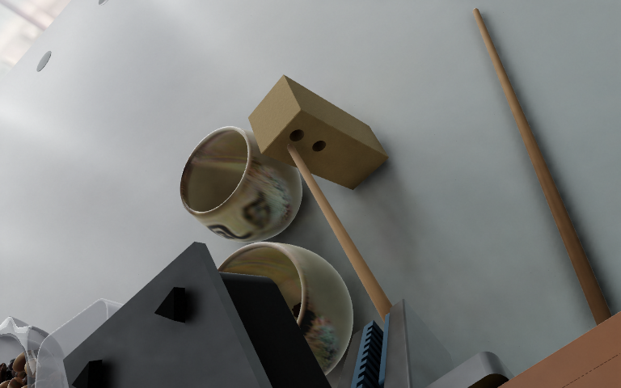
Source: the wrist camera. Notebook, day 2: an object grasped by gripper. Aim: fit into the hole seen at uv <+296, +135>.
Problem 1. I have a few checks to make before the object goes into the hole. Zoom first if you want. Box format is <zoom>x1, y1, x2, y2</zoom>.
<zoom>240, 110, 340, 210</zoom>
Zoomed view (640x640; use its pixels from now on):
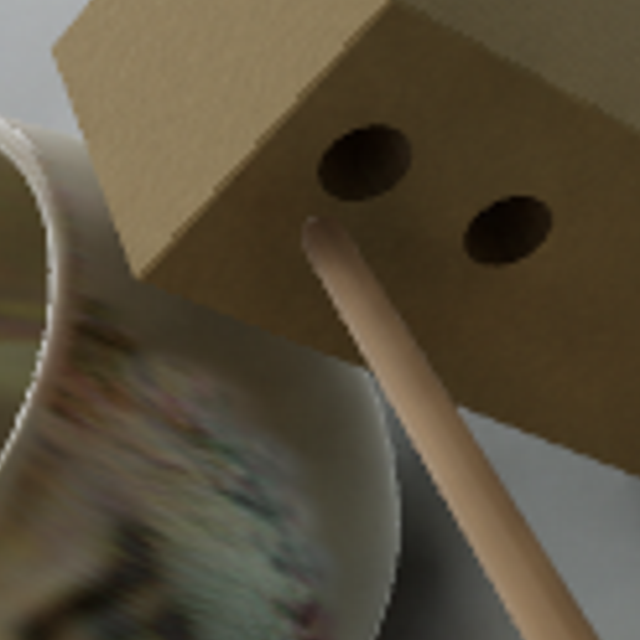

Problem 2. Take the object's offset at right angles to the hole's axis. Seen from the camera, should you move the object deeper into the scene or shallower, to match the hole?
Shallower

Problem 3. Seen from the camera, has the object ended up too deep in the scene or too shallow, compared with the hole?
Too deep

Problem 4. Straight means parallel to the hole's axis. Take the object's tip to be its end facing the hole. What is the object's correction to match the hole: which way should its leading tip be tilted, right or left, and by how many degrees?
Right, 4.7 degrees

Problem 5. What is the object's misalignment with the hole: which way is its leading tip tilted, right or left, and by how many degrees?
Left, 4.7 degrees

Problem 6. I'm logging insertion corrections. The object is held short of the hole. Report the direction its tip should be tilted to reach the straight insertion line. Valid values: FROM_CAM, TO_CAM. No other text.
TO_CAM

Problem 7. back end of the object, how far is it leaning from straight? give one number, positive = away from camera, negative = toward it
-6.1°

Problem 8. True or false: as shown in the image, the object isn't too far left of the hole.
False

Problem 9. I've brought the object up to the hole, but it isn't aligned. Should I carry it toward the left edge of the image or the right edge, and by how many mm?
The right edge, 5.9 mm

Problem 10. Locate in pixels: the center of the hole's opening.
[365, 163]

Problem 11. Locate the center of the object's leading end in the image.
[316, 225]

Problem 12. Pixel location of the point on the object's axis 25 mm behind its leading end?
[424, 407]

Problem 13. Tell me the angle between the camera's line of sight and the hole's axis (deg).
45.8

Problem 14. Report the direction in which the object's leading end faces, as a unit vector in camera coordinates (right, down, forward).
[-0.37, -0.65, 0.67]

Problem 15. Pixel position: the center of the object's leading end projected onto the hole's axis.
[373, 180]

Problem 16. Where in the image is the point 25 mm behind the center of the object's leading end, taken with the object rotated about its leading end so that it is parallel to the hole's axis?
[409, 439]

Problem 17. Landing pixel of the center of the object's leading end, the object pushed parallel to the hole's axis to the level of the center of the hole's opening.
[309, 208]

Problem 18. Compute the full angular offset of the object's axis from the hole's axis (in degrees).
7.7
